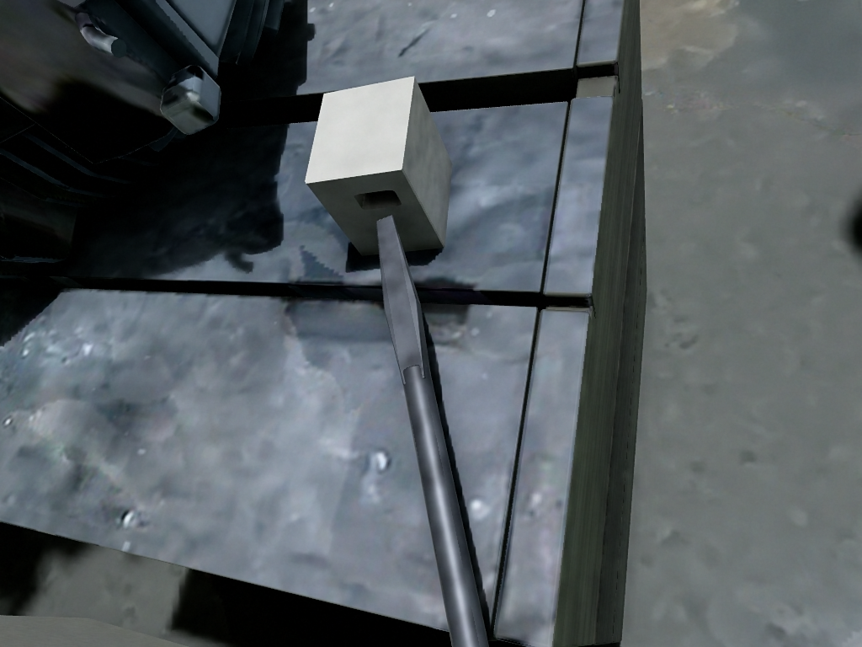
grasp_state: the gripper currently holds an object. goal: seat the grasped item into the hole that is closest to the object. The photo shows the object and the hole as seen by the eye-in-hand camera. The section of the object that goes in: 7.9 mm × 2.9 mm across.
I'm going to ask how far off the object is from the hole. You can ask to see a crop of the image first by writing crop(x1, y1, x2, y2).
crop(310, 140, 450, 280)
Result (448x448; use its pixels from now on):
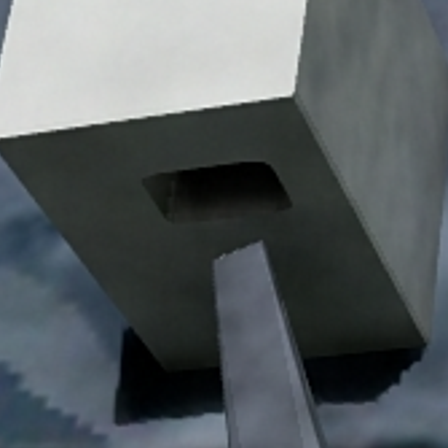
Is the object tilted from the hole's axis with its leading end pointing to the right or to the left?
left
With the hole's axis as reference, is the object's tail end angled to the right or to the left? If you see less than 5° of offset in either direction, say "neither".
right
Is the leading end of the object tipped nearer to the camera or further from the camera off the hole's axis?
further
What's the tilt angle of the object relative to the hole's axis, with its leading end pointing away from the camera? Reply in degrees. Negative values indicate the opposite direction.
8
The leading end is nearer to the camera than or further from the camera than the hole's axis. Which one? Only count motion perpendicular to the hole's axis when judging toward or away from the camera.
further
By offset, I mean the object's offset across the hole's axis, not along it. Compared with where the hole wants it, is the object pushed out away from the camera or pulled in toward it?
Pushed out
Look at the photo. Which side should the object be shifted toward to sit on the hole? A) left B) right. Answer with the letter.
A
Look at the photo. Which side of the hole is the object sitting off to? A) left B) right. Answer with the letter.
B
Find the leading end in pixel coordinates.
[238, 252]
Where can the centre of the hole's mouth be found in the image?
[217, 193]
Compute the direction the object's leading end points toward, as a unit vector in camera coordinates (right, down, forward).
[-0.19, -0.84, 0.50]
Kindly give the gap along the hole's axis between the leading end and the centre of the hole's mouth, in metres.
0.0042 m
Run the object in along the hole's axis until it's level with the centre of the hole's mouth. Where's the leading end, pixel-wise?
[243, 212]
